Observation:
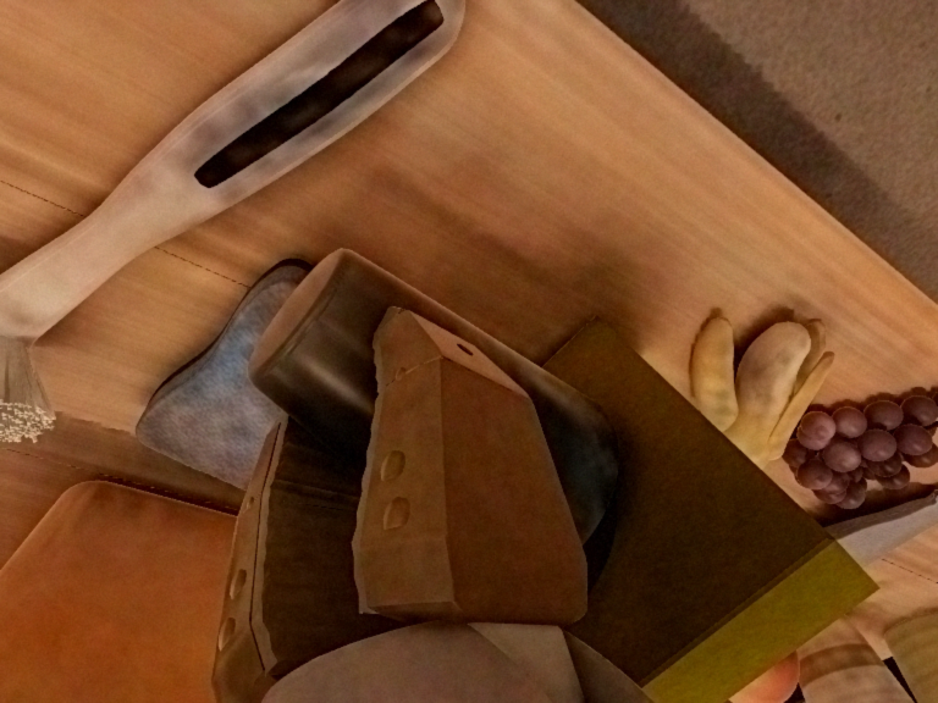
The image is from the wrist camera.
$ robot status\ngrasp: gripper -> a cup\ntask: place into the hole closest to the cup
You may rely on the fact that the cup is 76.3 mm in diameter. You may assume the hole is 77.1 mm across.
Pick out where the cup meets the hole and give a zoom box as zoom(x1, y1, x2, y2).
zoom(270, 153, 820, 703)
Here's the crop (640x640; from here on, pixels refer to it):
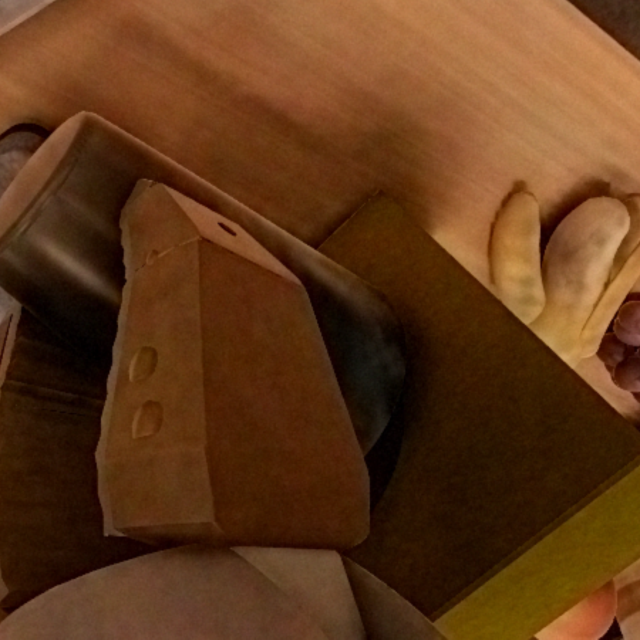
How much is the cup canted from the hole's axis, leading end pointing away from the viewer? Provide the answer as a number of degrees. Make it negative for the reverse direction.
-4.9
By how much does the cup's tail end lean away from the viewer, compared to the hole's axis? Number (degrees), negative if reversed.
+4.9
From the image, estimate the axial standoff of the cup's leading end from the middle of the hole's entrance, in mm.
8.2 mm
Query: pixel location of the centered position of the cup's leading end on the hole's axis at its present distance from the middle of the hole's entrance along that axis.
(284, 420)
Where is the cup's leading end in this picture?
(308, 381)
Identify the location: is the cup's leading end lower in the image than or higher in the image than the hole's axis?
Higher
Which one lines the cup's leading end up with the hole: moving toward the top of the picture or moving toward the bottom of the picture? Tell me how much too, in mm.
Down, 14.3 mm
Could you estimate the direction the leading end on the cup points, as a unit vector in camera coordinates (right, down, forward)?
[0.71, 0.56, 0.43]
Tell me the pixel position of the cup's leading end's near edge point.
(388, 427)
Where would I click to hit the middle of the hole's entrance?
(300, 430)
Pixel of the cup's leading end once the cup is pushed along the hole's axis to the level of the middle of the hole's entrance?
(323, 392)
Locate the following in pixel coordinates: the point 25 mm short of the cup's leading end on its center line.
(254, 344)
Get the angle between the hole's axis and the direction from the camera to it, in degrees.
44.7 degrees
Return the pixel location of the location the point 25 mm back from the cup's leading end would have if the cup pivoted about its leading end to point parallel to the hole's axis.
(257, 347)
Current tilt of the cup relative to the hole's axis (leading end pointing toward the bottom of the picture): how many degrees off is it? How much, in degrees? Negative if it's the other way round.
+0.7
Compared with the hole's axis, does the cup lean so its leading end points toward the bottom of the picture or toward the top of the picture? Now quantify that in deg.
Down, 0.7 degrees
